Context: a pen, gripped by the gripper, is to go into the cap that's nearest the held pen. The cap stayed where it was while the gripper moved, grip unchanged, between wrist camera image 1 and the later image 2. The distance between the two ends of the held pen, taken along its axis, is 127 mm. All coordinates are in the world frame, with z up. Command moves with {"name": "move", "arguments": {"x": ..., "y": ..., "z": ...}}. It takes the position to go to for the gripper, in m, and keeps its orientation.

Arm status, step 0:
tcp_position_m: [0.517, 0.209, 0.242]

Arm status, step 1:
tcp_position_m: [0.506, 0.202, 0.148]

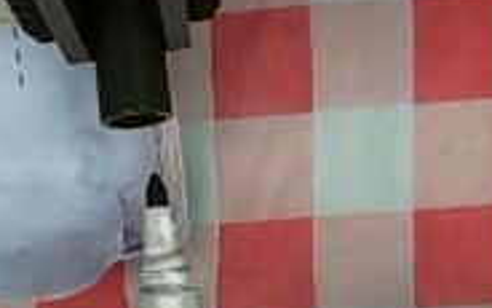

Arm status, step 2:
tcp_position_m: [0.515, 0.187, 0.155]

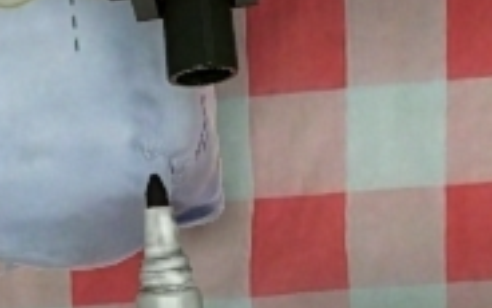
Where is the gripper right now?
[0.515, 0.187, 0.155]
